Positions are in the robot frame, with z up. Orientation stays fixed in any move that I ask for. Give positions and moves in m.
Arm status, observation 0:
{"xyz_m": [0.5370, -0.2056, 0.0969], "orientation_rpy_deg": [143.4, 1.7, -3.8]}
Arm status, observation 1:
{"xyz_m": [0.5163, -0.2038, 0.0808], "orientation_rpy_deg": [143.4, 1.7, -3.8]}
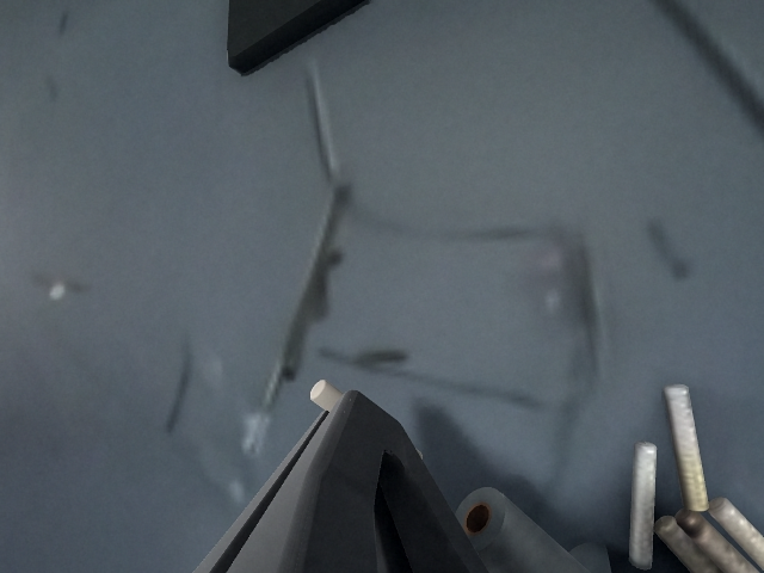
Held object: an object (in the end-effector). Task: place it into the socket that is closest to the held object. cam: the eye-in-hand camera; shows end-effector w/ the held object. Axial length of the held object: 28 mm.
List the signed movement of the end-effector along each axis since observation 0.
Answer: [-0.0207, 0.0018, -0.0161]
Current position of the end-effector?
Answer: [0.5163, -0.2038, 0.0808]
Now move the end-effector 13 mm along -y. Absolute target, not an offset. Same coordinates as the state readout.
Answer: [0.5163, -0.2168, 0.0808]
